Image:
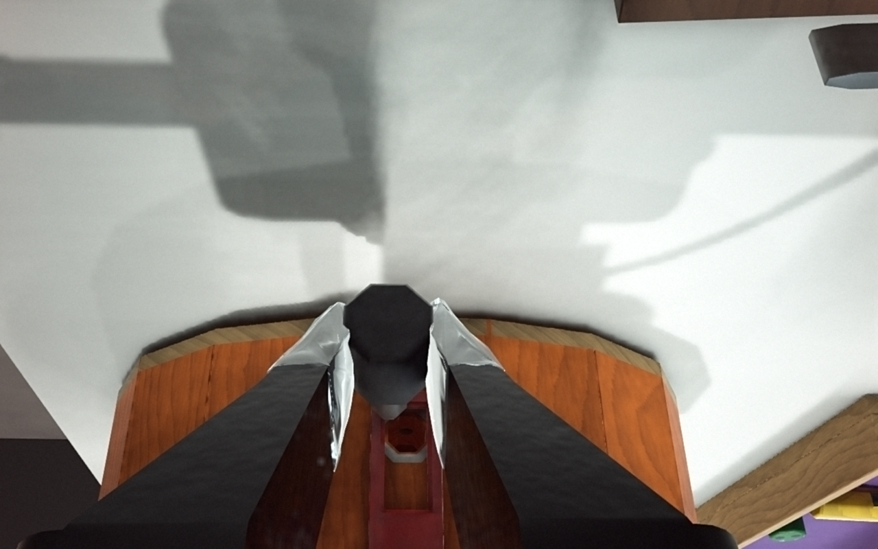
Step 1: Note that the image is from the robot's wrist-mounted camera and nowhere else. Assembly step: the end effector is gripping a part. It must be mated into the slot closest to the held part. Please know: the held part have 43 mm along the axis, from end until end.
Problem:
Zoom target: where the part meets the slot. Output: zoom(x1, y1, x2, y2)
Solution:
zoom(250, 229, 570, 549)
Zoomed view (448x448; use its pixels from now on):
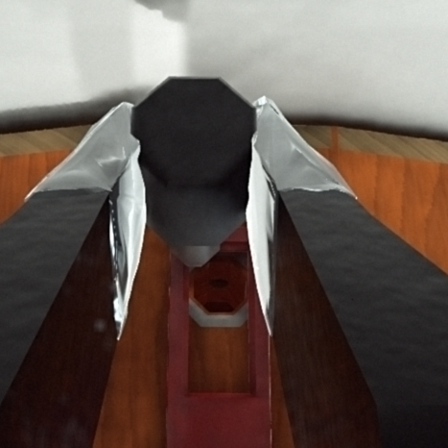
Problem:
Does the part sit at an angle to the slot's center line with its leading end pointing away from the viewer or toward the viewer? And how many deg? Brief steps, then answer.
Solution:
Leading end at [194, 252]
30 mm back along its center line: [194, 169]
If it were straight, that would be at [196, 166]
The difference has a component of 2.6 px toward the viewer
At about 6.28 px/mm, that's 2.6 / 6.28 = 0.4 mm
Its rear end leans asin(0.4 / 30) = 1° that way, so its leading end points away from the viewer
Answer: 1° away
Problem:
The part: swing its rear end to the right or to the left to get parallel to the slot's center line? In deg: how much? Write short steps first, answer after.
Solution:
Leading end at [194, 252]
30 mm back along its center line: [194, 169]
If it were straight, that would be at [196, 166]
The difference has a component of 1.7 px to the left
At about 7.04 px/mm, that's 1.7 / 7.04 = 0.2 mm
Its rear end leans asin(0.2 / 30) = 0° that way
Answer: 0°
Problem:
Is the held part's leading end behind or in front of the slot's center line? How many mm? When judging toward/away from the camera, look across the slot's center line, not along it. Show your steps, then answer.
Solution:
Leading end at [194, 252], slot at [219, 317]
Gap along the axis ≈ 1.8 mm
Pushed straight in, it lands at [194, 256]
Its miss has a component of 59.9 px away from the viewer
Scale that way ≈ 5.83 px/mm
Offset = 59.9 / 5.83 = 10.3 mm
Answer: 10.3 mm behind
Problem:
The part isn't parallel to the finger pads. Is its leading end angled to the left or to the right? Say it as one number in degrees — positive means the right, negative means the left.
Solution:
0
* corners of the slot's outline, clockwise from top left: [188, 246], [250, 246], [252, 393], [186, 393]
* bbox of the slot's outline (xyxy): [186, 246, 252, 393]
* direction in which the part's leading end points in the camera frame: [-0.04, 0.52, 0.85]
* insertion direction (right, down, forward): [-0.05, 0.53, 0.84]
